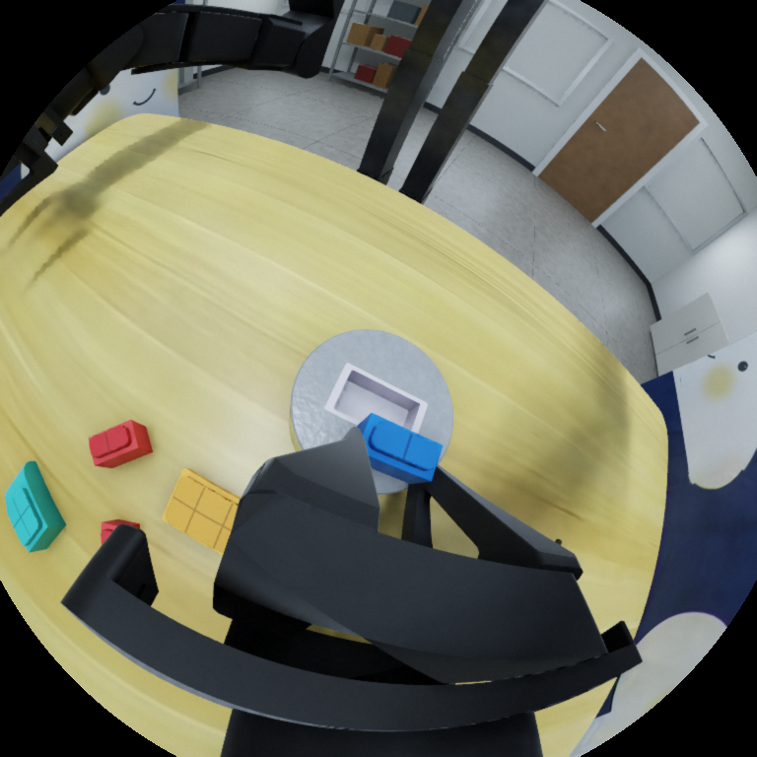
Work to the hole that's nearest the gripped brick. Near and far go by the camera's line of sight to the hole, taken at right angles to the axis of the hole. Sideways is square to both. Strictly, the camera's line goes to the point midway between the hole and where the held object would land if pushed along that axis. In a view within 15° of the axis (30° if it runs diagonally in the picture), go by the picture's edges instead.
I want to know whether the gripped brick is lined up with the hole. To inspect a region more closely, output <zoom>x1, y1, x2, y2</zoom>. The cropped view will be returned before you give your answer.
<zoom>260, 320, 520, 580</zoom>
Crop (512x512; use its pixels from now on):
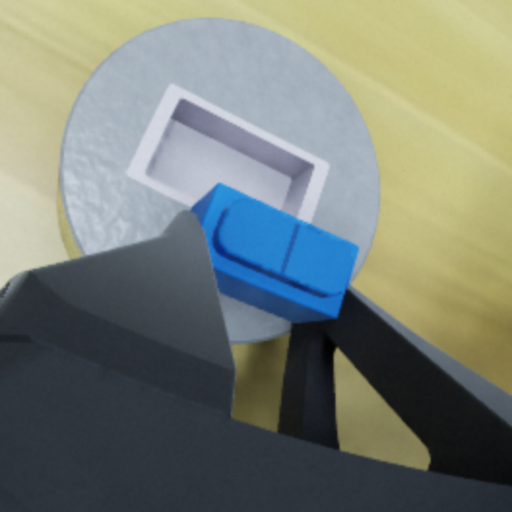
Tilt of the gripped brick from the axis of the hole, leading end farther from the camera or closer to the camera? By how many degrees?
closer, 2 deg
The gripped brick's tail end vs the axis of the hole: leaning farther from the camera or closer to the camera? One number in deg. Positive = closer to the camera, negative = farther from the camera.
-2
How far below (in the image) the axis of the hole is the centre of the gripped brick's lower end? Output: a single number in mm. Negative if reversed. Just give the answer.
20.2
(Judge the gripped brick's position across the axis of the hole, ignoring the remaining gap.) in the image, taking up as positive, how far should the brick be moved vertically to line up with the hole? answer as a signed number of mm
+20.2 mm
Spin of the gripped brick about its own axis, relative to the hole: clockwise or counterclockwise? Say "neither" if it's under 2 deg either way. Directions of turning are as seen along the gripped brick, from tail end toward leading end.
neither
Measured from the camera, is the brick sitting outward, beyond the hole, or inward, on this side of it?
Inward
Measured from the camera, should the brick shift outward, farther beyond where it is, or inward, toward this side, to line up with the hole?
Outward
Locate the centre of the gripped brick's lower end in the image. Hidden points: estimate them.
[245, 265]
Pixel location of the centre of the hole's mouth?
[233, 169]
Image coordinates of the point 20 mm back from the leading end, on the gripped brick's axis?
[281, 251]
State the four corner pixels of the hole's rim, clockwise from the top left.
[180, 96], [315, 164], [288, 242], [143, 174]
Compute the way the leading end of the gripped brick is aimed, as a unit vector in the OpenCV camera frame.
[-0.31, 0.37, 0.88]
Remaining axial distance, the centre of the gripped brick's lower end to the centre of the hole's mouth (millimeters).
3.9 mm
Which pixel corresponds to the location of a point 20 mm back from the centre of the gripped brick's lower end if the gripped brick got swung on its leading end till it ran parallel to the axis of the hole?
[280, 255]
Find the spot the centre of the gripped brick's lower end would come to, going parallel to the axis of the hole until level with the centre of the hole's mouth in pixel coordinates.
[240, 267]
